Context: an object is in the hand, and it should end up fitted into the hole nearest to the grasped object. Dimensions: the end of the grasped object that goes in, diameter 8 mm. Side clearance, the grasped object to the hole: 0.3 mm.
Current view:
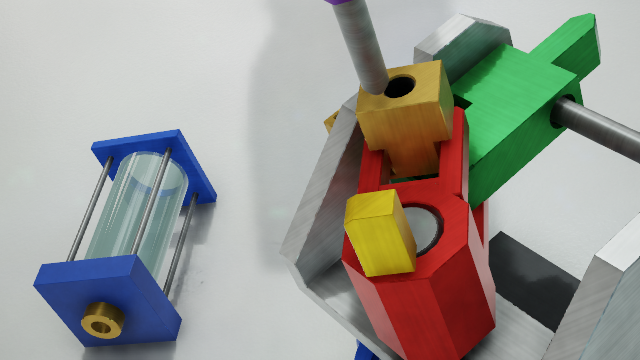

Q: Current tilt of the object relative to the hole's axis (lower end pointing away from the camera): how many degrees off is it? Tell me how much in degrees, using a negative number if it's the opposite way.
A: 22
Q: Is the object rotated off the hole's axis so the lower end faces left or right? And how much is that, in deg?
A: Left, 1°
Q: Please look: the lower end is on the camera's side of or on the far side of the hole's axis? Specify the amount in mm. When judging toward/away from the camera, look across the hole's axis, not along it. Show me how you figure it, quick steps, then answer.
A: Lower end at (377, 87), hole at (398, 86)
Gap along the axis ≈ 3.7 mm
Pushed straight in, it lands at (380, 97)
Its miss has a component of 4.5 px towards the camera
Scale that way ≈ 2.21 px/mm
Offset = 4.5 / 2.21 = 2.0 mm
Final answer: Camera's side, 2.0 mm
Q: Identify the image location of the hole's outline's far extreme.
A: (395, 77)
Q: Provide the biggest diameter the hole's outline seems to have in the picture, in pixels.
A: 32 px
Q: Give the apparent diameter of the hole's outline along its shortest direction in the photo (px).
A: 19 px
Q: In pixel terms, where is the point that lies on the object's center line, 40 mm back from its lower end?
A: (350, 9)
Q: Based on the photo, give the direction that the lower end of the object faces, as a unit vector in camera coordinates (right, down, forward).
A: [0.21, 0.39, 0.90]
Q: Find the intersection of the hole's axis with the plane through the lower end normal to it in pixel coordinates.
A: (395, 76)
